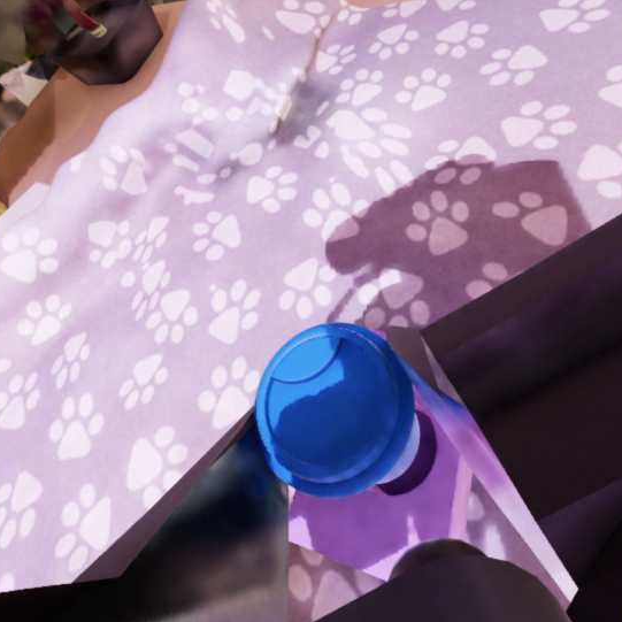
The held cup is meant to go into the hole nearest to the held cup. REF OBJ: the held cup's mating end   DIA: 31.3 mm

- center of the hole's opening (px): x=387, y=440
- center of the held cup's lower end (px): x=374, y=432
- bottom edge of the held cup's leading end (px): x=378, y=484
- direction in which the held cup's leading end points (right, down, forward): [0.36, 0.51, 0.78]
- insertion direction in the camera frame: [0.36, 0.51, 0.78]
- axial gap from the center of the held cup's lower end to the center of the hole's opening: 25 mm
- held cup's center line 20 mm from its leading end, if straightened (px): x=354, y=419
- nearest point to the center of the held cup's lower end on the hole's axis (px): x=367, y=427

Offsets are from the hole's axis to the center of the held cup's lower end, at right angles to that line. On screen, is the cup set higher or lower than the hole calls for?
lower

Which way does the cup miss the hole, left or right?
right

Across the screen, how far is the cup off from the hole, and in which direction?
2 mm to the right
